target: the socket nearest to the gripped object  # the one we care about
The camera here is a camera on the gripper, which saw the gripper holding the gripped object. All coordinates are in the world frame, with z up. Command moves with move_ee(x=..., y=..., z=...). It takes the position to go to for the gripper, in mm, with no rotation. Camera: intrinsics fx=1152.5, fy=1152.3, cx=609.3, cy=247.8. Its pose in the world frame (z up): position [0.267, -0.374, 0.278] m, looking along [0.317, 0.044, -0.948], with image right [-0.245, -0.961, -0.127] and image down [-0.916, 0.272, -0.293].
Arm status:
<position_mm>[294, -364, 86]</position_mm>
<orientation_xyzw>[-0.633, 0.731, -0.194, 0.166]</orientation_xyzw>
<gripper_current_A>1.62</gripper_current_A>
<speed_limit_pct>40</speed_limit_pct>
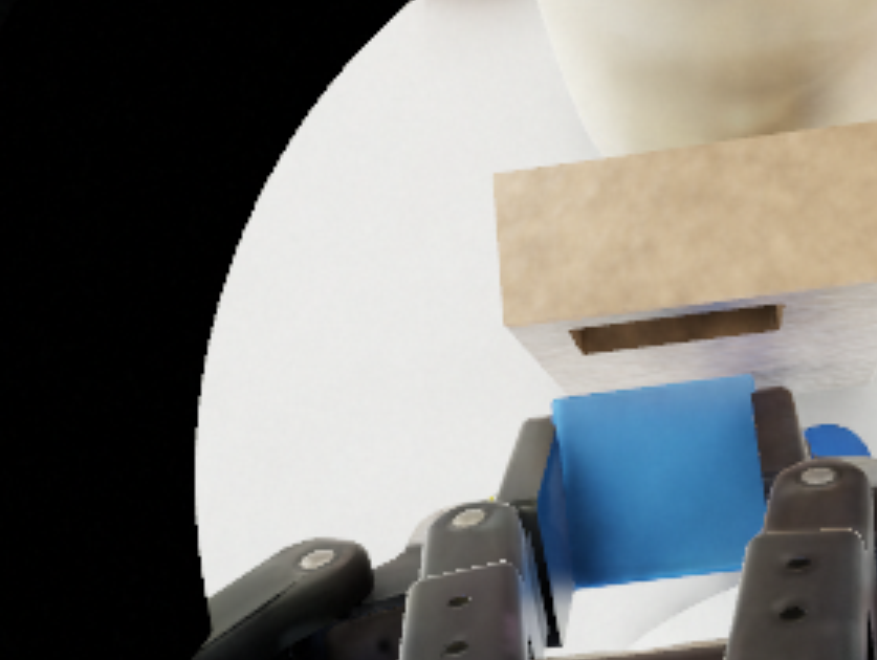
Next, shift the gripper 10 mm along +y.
move_ee(x=294, y=-354, z=86)
